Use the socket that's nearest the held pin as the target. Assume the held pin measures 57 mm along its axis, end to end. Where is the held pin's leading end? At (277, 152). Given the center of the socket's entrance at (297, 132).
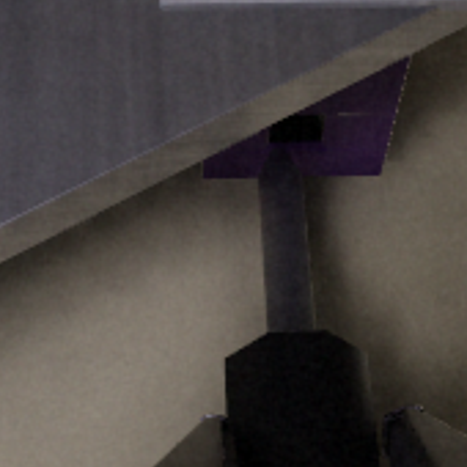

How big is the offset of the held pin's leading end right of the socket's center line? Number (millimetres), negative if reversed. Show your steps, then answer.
Leading end at (277, 152), socket at (297, 132)
Gap along the axis ≈ 3.9 mm
Pushed straight in, it lands at (276, 122)
Its miss has a component of 20.6 px left
Scale that way ≈ 8.76 px/mm
Offset = 20.6 / 8.76 = 2.4 mm
So: -2.4

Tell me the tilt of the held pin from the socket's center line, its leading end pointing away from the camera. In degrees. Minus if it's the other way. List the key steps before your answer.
If it were straight, the held pin would be seen about 58° from end-on
It's seen about 47° from end-on
Its tail end leans 58 - 47 = 11° closer to the camera, so its leading end points farther from the camera
So: 11

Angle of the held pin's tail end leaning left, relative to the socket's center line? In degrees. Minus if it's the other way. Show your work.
Leading end at (277, 152)
30 mm back along its center line: (295, 375)
If it were straight, that would be at (288, 401)
The difference has a component of 7.7 px right
At about 9.82 px/mm, that's 7.7 / 9.82 = 0.8 mm
Its tail end leans asin(0.8 / 30) = 2° that way, so its leading end points left
So: -2

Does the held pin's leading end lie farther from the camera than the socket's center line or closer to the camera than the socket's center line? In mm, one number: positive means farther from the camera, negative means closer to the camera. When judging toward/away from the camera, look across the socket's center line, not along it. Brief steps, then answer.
Leading end at (277, 152), socket at (297, 132)
Gap along the axis ≈ 3.9 mm
Pushed straight in, it lands at (276, 122)
Its miss has a component of 10.5 px closer to the camera
Scale that way ≈ 4.82 px/mm
Offset = 10.5 / 4.82 = 2.2 mm
So: -2.2
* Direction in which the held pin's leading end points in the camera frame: [-0.03, -0.84, 0.54]
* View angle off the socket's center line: 58°
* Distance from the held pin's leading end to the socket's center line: 3.2 mm
